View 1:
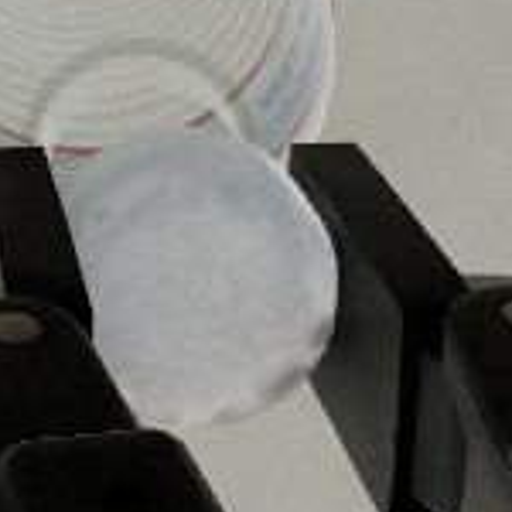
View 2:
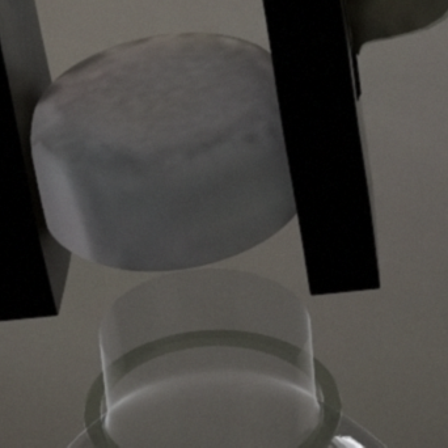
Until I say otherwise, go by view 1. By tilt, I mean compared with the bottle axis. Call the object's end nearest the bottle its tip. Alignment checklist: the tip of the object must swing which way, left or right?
right

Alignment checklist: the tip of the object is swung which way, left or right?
left

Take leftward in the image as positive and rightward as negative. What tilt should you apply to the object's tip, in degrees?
-5.7°

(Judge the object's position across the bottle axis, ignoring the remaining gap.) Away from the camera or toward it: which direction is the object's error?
Away from the camera.

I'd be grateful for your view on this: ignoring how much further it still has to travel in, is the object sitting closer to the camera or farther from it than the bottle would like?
farther

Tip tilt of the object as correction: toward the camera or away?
As correction, the tip should be tilted 2.1° toward the camera.

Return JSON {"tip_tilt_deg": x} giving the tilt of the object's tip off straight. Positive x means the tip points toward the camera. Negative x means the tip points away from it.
{"tip_tilt_deg": -2.1}

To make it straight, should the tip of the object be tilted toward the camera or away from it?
The tip should be tilted 2.1° toward the camera.

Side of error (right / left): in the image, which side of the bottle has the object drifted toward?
Right

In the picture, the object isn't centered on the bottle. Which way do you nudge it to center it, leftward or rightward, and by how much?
Leftward, 1 mm

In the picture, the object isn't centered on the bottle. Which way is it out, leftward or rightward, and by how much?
Rightward, 1 mm
